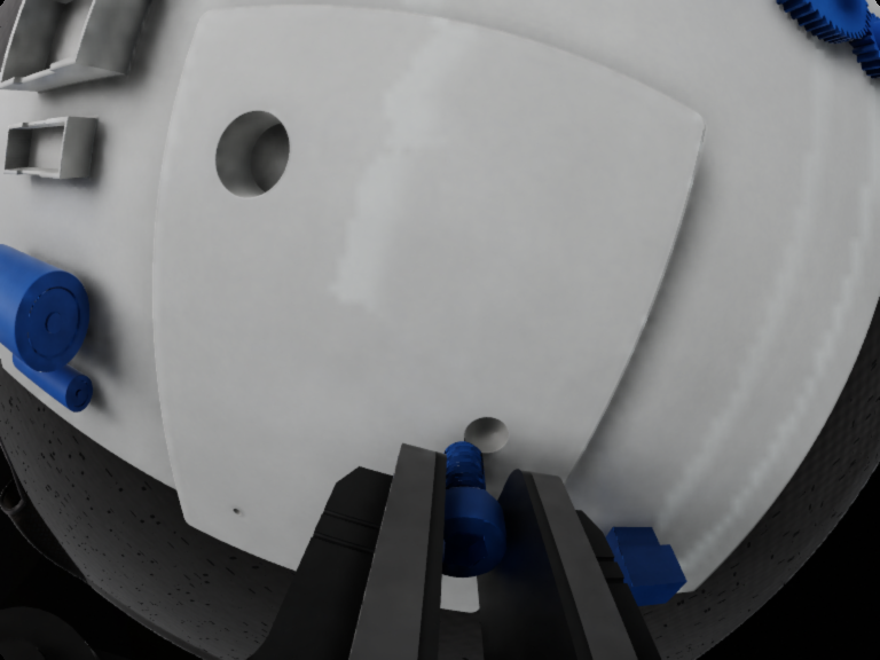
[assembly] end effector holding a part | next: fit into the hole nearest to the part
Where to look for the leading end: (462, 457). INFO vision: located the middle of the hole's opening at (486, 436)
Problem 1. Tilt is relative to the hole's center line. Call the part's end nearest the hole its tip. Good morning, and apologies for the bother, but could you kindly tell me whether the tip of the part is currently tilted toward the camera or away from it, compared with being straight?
Away
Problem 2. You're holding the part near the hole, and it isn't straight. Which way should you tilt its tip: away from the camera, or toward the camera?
toward
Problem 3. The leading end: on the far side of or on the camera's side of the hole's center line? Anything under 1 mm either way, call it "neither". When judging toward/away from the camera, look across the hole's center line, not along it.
far side
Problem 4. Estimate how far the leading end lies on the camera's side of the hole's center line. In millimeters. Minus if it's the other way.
-4
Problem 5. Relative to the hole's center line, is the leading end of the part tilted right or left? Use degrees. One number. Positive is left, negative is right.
1
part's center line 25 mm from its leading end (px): (462, 536)
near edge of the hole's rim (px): (486, 417)
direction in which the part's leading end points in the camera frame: [0.05, -0.17, 0.98]
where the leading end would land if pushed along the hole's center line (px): (463, 451)
